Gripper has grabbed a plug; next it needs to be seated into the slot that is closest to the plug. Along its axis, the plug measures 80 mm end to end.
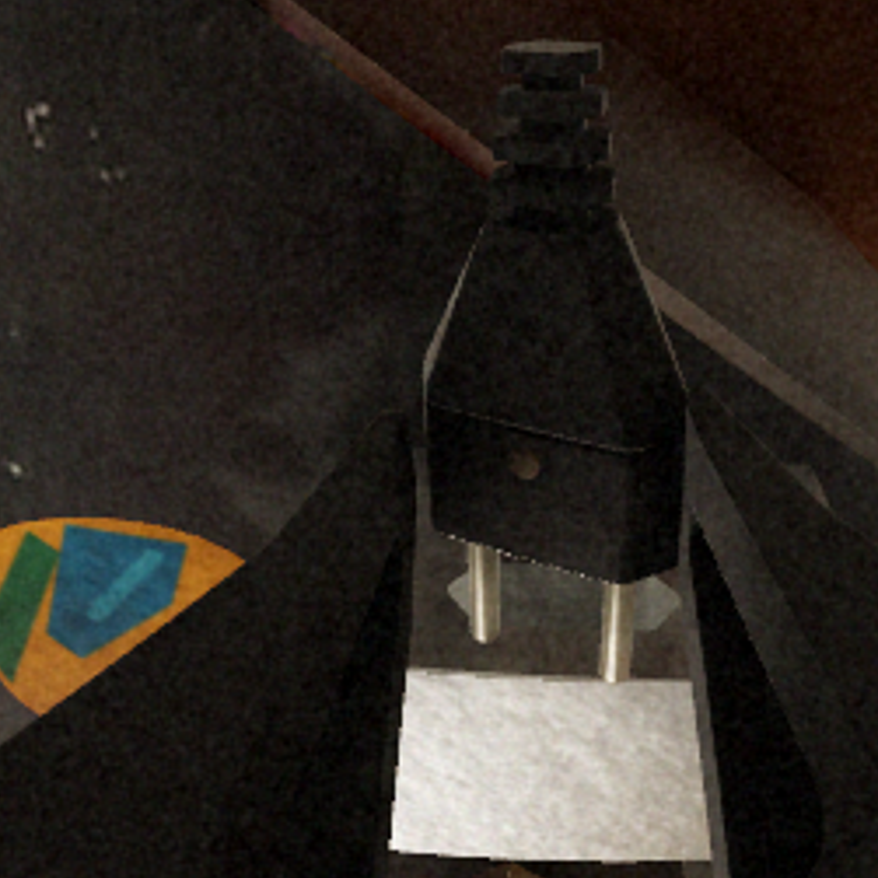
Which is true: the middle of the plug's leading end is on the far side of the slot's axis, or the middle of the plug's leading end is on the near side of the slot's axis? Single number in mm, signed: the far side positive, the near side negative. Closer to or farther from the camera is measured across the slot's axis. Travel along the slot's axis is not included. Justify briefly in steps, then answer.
Leading end at x=548, y=660, slot at x=564, y=596
Gap along the axis ≈ 3.4 mm
Pushed straight in, it lands at x=546, y=677
Its miss has a component of 82.7 px to the near side
Scale that way ≈ 4.55 px/mm
Offset = 82.7 / 4.55 = 18.2 mm
Final answer: -18.2

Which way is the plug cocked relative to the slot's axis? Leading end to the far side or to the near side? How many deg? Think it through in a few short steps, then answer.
Leading end at x=548, y=660
50 mm back along its center line: x=552, y=320
If it were straight, that would be at x=583, y=325
The difference has a component of 3.2 px to the far side
At about 3.69 px/mm, that's 3.2 / 3.69 = 0.9 mm
Its back end leans asin(0.9 / 50) = 1° that way, so its leading end points to the near side
Final answer: 1° to the near side

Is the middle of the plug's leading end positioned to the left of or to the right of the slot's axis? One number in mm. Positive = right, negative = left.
-1.2

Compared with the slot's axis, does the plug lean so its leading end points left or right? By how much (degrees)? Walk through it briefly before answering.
Leading end at x=548, y=660
50 mm back along its center line: x=552, y=320
If it were straight, that would be at x=583, y=325
The difference has a component of 31.1 px left
At about 9.09 px/mm, that's 31.1 / 9.09 = 3.4 mm
Its back end leans asin(3.4 / 50) = 4° that way, so its leading end points right
Final answer: 4° right

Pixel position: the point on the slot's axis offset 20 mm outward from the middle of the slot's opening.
x=576, y=488
